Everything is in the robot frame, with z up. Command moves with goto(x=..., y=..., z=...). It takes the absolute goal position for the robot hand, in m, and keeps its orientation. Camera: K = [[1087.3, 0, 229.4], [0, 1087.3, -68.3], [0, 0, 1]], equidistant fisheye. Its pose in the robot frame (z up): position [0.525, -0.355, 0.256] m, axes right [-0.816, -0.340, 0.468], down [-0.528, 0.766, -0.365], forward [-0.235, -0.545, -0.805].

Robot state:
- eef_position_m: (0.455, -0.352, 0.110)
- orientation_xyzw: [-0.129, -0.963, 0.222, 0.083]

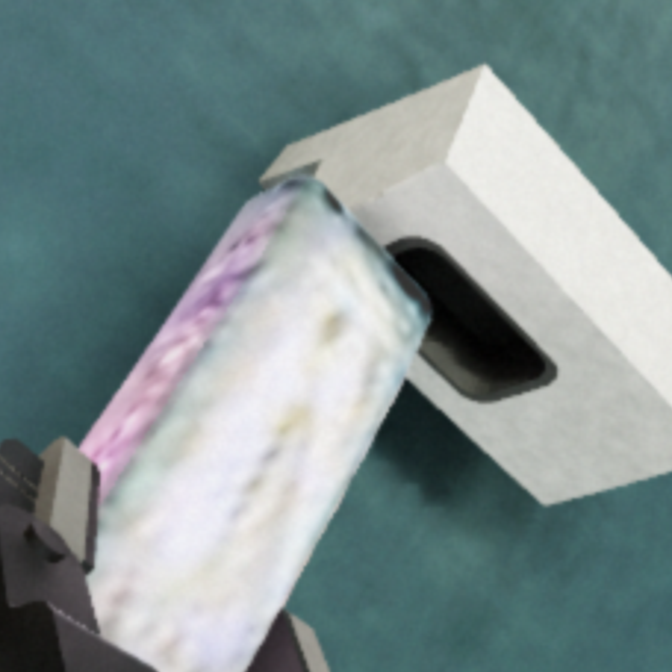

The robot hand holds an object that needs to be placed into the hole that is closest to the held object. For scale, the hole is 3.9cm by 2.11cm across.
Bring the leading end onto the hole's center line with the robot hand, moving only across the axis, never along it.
goto(x=0.430, y=-0.345, z=0.113)
